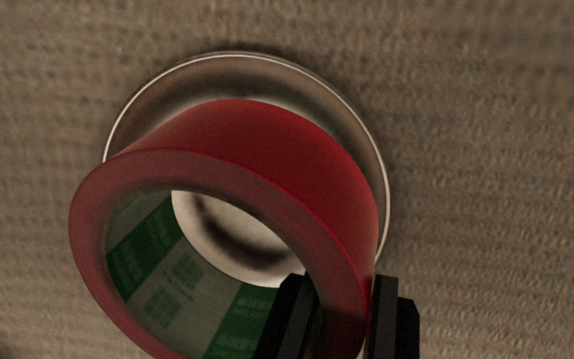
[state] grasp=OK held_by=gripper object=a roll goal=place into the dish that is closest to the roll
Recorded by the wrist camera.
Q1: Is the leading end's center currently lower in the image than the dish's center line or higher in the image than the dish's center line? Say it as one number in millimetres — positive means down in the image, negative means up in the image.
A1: -3
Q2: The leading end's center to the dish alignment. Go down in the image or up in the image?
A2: Down
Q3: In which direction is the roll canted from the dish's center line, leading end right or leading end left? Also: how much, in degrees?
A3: 8.8 deg right
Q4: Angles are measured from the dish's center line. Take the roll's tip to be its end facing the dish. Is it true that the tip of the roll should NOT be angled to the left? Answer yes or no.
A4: no
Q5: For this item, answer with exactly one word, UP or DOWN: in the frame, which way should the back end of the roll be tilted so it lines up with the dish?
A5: UP
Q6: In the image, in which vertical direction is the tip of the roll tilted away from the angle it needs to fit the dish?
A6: Up
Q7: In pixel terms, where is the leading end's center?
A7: (252, 219)
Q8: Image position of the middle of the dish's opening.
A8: (238, 209)
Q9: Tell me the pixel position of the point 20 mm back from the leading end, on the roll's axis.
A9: (234, 249)
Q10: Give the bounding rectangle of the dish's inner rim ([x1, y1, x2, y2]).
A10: [104, 58, 384, 330]
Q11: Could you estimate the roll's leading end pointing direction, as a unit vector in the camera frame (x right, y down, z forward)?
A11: [0.28, -0.50, 0.82]
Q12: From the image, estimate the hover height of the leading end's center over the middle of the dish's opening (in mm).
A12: 19
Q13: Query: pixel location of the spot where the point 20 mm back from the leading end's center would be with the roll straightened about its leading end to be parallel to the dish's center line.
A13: (241, 239)
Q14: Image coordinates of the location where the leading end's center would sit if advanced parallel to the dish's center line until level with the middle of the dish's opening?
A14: (261, 204)
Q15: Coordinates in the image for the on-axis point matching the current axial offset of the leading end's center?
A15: (227, 225)
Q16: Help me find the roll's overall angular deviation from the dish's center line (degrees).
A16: 15.9
